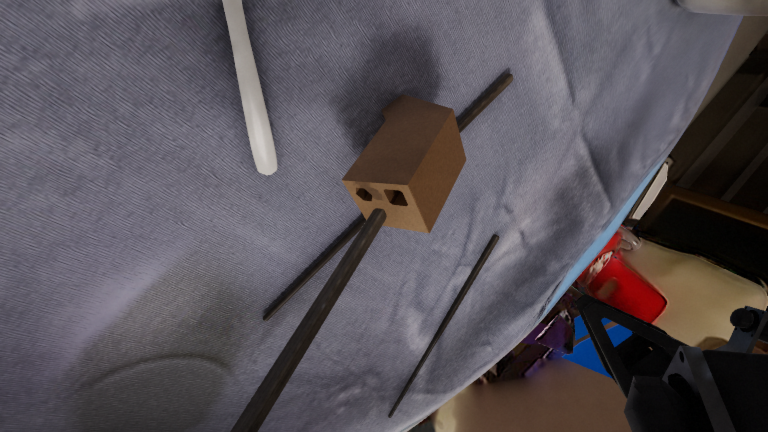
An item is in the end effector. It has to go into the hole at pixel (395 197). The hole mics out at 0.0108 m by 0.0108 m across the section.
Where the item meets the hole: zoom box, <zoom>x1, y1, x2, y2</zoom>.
<zoom>350, 160, 450, 260</zoom>
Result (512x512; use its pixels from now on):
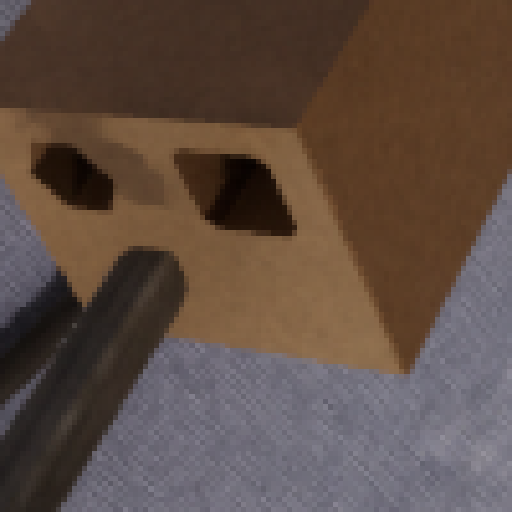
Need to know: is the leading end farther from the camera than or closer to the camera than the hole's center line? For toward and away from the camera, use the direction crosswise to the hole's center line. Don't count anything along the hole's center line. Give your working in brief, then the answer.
Leading end at [162, 262], hole at [234, 193]
Gap along the axis ≈ 6.4 mm
Pushed straight in, it lands at [192, 214]
Its miss has a component of 39.6 px farther from the camera
Scale that way ≈ 5.67 px/mm
Offset = 39.6 / 5.67 = 7.0 mm
Final answer: Farther
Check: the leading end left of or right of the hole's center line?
Left
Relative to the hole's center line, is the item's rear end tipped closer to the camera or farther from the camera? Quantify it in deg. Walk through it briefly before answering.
Leading end at [162, 262]
20 mm back along its center line: [65, 417]
If it were straight, that would be at [59, 427]
The difference has a component of 10.5 px closer to the camera
At about 4.54 px/mm, that's 10.5 / 4.54 = 2.3 mm
Its rear end leans asin(2.3 / 20) = 7° that way, so its leading end points farther from the camera
Final answer: Closer, 7°
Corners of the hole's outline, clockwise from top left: [166, 148], [264, 156], [302, 238], [207, 227]
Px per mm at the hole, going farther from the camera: 5.9
